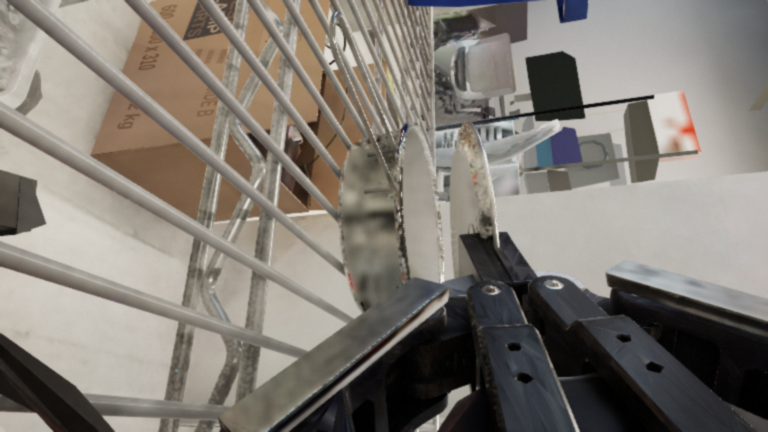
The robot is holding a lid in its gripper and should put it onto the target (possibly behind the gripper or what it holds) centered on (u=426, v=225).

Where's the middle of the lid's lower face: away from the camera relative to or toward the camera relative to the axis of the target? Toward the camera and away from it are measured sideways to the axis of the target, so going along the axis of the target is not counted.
toward

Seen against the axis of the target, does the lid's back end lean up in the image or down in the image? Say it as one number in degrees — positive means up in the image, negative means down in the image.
-1

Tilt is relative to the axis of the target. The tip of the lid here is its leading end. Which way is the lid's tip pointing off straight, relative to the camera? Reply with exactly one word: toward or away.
toward
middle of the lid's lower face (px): (463, 246)
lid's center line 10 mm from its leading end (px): (488, 244)
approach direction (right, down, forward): [-0.96, 0.09, 0.26]
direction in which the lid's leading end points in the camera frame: [-1.00, 0.06, 0.01]
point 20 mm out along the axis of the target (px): (468, 222)
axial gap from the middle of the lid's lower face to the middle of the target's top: 20.2 mm
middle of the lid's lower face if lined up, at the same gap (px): (469, 222)
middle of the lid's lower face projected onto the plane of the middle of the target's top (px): (414, 249)
